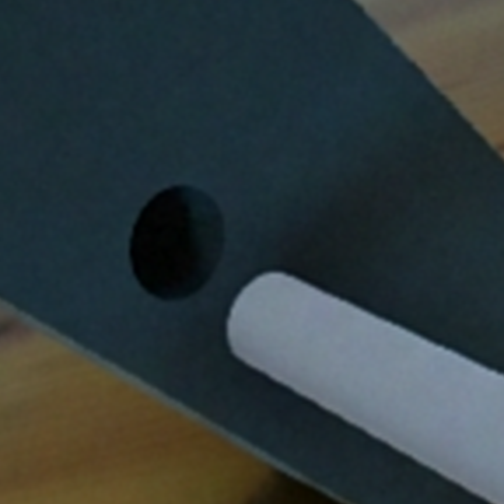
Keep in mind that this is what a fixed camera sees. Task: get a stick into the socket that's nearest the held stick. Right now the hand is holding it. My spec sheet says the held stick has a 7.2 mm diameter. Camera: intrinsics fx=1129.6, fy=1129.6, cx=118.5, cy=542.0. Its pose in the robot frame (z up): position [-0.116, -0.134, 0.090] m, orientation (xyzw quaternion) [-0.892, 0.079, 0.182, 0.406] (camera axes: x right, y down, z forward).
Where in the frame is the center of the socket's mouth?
(178, 243)
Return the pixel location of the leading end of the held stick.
(261, 316)
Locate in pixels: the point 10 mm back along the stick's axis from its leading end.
(349, 362)
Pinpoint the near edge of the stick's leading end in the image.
(229, 306)
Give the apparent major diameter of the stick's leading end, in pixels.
95
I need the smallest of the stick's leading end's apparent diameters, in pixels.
65
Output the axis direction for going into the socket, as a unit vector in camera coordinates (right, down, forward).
[-0.51, -0.38, 0.77]
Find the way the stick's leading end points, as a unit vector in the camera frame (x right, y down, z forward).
[-0.54, -0.47, 0.70]
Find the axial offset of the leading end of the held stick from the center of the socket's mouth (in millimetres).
6
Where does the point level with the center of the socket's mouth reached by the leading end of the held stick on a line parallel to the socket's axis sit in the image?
(218, 300)
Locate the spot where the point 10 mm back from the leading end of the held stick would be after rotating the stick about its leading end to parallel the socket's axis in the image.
(346, 348)
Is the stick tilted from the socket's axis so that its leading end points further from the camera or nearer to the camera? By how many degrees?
5° nearer
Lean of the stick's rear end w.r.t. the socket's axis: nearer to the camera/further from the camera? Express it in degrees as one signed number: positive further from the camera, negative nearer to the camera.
5
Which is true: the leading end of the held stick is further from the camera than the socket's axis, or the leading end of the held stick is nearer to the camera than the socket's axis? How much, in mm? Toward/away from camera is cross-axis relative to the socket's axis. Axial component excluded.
6 mm further
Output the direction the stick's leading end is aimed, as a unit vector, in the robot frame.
[-0.55, 0.83, 0.12]
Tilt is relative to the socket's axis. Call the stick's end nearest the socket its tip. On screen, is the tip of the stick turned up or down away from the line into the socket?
up
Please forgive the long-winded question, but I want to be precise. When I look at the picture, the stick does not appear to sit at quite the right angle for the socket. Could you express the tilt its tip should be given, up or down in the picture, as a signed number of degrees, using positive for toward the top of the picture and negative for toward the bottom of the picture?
-5°
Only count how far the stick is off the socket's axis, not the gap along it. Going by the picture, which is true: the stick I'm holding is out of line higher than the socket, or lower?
lower
